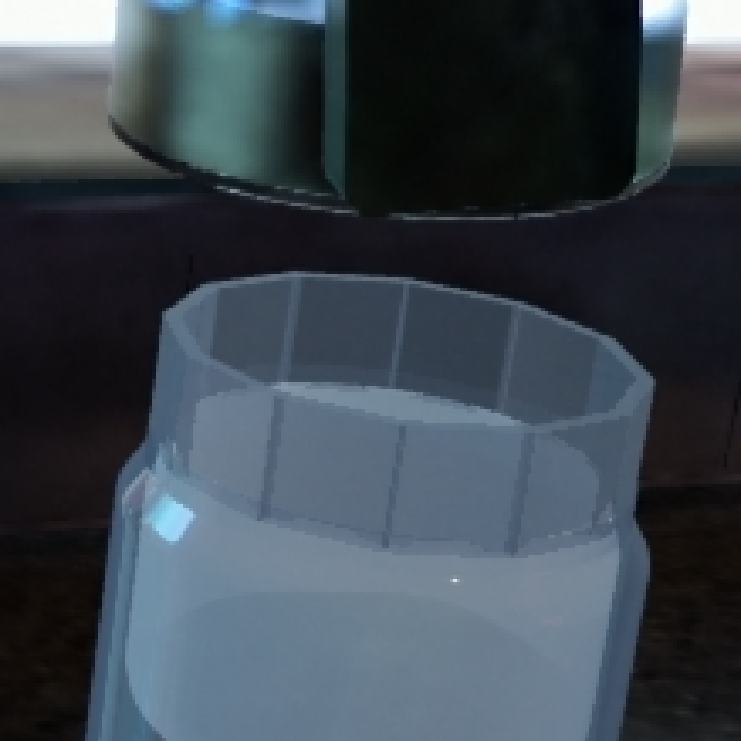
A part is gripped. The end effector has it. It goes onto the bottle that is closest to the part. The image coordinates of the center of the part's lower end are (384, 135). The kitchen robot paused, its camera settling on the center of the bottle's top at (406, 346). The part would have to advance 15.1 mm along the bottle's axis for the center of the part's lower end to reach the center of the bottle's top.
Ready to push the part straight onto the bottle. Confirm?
Not yet. Tilt the part's back end 3 deg right and 2 deg away from the camera, pivoting on its bottom. Move the part 4.2 mm right and 7.3 mm towards the camera. Then guide it straight on.
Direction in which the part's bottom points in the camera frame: [-0.03, 0.94, 0.35]
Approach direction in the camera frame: [-0.08, 0.94, 0.32]
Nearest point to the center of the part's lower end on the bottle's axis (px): (434, 164)
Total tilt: 4 deg
